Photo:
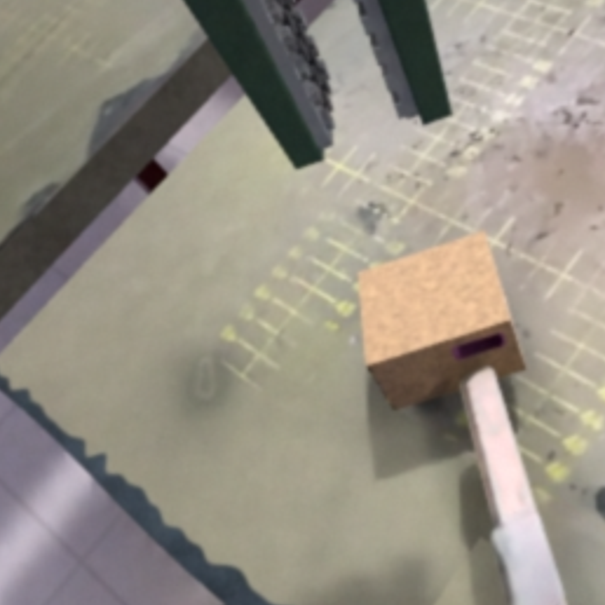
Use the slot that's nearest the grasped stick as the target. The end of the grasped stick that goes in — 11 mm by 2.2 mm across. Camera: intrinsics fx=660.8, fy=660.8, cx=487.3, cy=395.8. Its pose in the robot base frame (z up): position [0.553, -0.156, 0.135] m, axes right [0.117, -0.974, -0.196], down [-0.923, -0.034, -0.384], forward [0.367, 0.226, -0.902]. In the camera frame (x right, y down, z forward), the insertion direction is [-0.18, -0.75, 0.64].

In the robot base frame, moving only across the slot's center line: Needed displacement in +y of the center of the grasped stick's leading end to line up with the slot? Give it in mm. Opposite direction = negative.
-2.7

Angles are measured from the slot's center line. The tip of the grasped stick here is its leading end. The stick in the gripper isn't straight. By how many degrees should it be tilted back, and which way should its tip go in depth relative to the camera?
6°, tip toward the camera

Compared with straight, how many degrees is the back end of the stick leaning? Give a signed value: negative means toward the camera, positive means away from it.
-6°

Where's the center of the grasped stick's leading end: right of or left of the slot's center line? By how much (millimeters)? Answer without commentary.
Left, 2.8 mm

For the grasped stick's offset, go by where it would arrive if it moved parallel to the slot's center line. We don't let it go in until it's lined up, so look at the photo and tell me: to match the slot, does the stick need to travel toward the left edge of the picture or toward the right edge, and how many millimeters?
Toward the right edge, 2.8 mm

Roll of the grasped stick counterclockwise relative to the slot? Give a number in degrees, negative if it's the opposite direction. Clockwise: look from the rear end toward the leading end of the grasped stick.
14

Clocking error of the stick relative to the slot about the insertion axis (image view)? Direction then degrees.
CCW 14 deg

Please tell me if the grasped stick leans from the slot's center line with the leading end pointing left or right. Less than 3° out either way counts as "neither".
neither

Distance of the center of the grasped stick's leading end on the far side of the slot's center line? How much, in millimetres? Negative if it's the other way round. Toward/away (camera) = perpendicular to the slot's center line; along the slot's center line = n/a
4.8

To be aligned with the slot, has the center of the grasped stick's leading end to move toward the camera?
Yes

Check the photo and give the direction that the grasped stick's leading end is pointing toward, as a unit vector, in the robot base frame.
[0.86, 0.37, -0.36]

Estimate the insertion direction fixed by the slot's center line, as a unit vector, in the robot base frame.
[0.90, 0.34, -0.26]

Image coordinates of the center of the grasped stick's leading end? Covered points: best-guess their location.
(475, 372)

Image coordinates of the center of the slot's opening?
(478, 346)

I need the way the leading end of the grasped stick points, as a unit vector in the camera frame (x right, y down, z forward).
[-0.19, -0.67, 0.72]

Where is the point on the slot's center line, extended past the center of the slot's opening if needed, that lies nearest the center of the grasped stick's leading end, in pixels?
(482, 359)

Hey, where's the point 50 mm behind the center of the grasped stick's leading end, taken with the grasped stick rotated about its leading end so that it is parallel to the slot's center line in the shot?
(509, 521)

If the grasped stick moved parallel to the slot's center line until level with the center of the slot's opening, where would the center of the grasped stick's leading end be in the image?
(472, 359)
